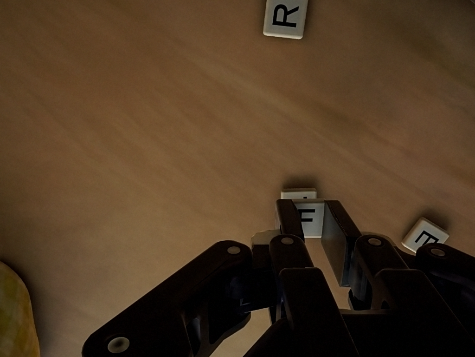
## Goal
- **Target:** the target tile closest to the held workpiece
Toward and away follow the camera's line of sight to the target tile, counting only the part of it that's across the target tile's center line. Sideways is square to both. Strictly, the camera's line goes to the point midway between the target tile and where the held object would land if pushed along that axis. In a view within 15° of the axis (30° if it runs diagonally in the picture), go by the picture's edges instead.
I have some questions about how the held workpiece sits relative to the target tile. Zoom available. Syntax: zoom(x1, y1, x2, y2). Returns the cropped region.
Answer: zoom(240, 140, 360, 260)
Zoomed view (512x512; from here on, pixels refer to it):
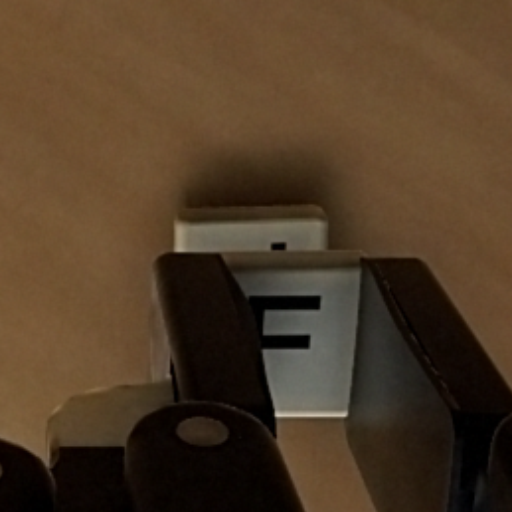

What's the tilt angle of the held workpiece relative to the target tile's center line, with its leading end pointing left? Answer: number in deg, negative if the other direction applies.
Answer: -2

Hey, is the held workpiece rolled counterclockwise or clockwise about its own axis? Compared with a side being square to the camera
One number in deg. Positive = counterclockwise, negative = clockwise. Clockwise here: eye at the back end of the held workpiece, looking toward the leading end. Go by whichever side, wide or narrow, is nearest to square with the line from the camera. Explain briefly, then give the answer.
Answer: Across its leading end, its midline runs from [190, 326] to [362, 325]
Square to the camera, that would run from [195, 355] to [358, 296]
So it's rolled about 22° clockwise
Answer: -22

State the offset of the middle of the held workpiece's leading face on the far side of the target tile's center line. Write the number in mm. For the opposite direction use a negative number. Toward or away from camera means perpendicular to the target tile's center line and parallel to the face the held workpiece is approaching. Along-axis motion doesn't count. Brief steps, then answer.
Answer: Leading end at [276, 326], target tile at [252, 286]
Gap along the axis ≈ 23.4 mm
Pushed straight on, it lands at [243, 254]
Its miss has a component of 33.1 px to the near side
Scale that way ≈ 7.55 px/mm
Offset = 33.1 / 7.55 = 4.4 mm
Answer: -4.4

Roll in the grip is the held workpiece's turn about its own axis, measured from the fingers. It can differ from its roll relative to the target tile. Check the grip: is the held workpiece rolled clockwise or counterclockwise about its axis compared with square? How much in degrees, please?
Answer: 1° counterclockwise

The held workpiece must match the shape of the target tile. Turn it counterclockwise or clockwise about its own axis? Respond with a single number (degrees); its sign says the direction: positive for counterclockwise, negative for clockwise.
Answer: +1

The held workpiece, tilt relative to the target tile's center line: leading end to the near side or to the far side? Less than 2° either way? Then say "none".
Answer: near side

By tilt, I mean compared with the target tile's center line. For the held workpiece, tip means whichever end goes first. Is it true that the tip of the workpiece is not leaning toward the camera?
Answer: No
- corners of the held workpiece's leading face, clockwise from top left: [194, 247], [368, 246], [355, 402], [187, 402]
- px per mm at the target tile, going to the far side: 7.5
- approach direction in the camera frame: [0.00, -0.28, 0.96]
